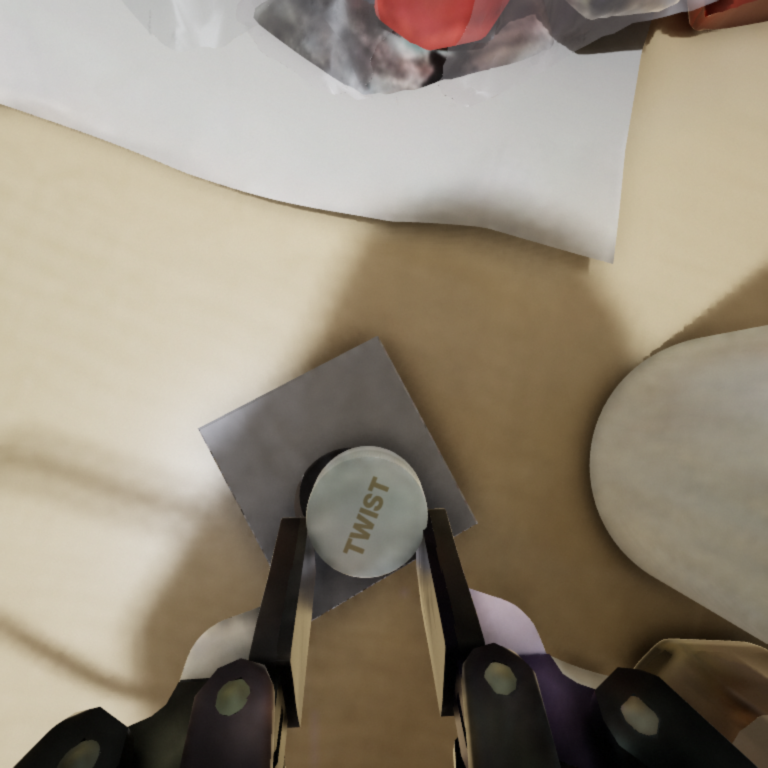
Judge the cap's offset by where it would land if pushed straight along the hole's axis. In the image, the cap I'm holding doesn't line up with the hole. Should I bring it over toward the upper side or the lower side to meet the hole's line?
lower

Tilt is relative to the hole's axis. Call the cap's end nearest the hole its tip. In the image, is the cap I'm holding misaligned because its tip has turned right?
Yes

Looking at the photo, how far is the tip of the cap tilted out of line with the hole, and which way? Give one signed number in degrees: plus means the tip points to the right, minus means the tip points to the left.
3°

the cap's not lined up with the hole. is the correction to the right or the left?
to the left

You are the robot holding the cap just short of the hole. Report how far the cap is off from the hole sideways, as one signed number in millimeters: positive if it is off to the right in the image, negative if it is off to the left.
+5 mm
